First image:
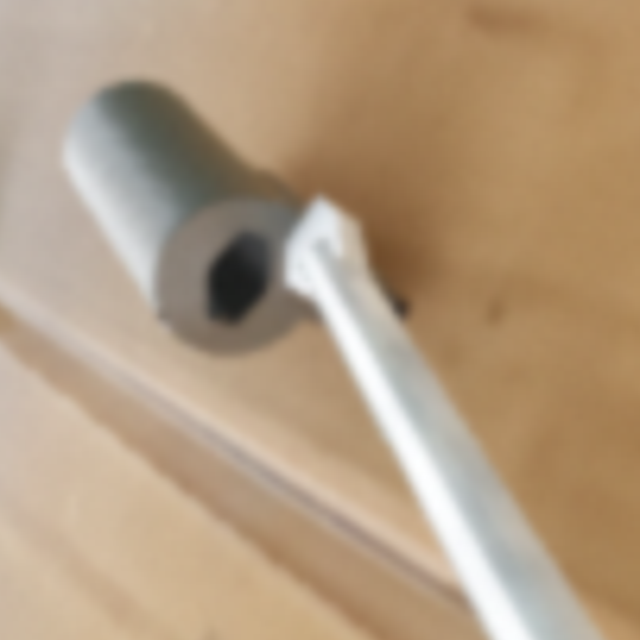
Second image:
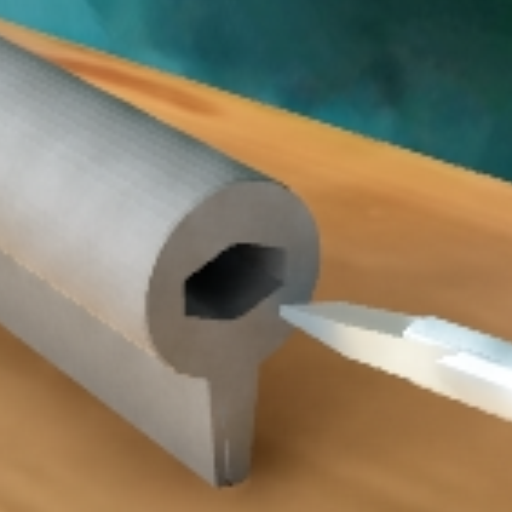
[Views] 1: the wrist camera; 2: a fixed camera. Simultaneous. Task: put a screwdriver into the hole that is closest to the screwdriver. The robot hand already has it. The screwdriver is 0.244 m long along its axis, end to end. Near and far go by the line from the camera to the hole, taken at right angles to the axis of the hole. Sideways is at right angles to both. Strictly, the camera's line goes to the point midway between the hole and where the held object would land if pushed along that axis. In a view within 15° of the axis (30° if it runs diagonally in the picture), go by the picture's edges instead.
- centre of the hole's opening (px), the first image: (238, 278)
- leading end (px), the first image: (305, 223)
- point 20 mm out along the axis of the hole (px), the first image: (290, 343)
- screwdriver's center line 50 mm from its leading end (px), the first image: (392, 375)
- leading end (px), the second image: (310, 308)
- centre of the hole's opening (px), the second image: (235, 282)
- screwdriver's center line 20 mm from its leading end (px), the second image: (453, 360)
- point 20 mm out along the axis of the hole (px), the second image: (376, 368)
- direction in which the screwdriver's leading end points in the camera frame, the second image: [-0.44, -0.22, 0.87]
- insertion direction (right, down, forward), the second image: [-0.47, -0.36, 0.81]
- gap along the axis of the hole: 0.3 mm
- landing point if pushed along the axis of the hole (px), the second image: (308, 307)
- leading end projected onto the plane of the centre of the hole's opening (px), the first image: (304, 223)
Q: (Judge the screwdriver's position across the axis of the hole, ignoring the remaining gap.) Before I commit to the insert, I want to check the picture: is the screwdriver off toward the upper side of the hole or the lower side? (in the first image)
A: It's off toward the upper side in the picture.
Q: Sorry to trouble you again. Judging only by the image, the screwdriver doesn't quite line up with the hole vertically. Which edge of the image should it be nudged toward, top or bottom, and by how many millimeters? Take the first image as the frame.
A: Bottom, 6.1 mm
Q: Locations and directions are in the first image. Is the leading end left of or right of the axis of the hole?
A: right
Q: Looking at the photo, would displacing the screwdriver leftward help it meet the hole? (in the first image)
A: Yes
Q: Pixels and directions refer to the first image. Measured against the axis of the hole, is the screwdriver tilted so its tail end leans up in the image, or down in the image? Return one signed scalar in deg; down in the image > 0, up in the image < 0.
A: -3
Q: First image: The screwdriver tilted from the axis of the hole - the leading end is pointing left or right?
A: right
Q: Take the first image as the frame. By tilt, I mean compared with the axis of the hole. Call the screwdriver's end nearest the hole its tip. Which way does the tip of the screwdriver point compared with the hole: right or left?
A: Right
